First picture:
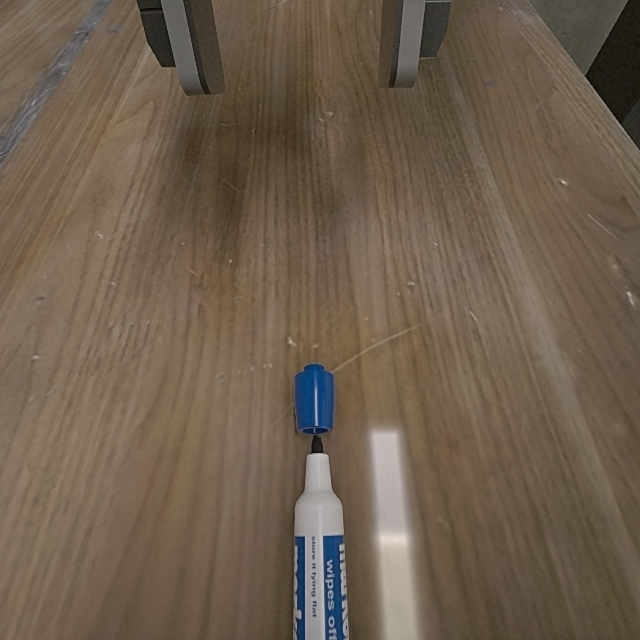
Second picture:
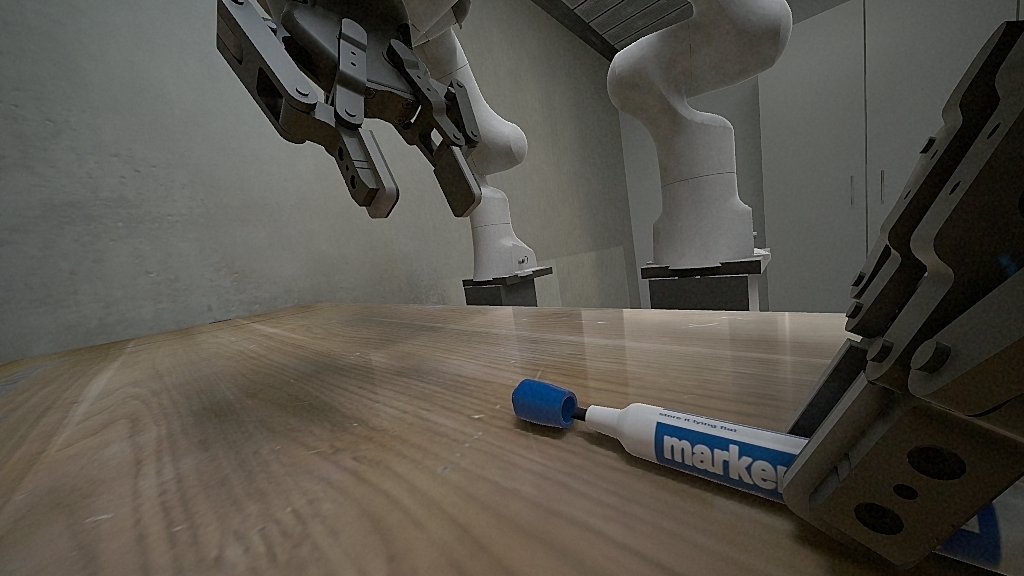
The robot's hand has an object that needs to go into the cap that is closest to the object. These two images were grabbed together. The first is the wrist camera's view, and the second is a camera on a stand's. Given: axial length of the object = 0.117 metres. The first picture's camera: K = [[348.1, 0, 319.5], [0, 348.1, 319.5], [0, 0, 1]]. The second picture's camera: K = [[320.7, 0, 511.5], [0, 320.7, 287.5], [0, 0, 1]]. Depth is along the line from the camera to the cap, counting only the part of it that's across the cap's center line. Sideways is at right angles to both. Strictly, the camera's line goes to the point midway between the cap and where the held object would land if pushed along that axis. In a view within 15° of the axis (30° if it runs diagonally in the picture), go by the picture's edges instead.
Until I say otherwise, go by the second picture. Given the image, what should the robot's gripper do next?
It's lined up and straight, so push it straight in.
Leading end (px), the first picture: (315, 433)
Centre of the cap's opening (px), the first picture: (315, 430)
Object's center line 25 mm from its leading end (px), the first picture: (317, 500)
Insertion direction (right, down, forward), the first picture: [-0.02, -0.87, 0.50]
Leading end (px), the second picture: (571, 413)
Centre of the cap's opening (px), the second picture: (568, 409)
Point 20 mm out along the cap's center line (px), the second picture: (614, 421)
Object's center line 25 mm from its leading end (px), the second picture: (630, 429)
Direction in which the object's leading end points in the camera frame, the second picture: [-0.75, 0.02, 0.66]
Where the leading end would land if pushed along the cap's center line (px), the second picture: (569, 413)
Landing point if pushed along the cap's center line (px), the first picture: (315, 431)
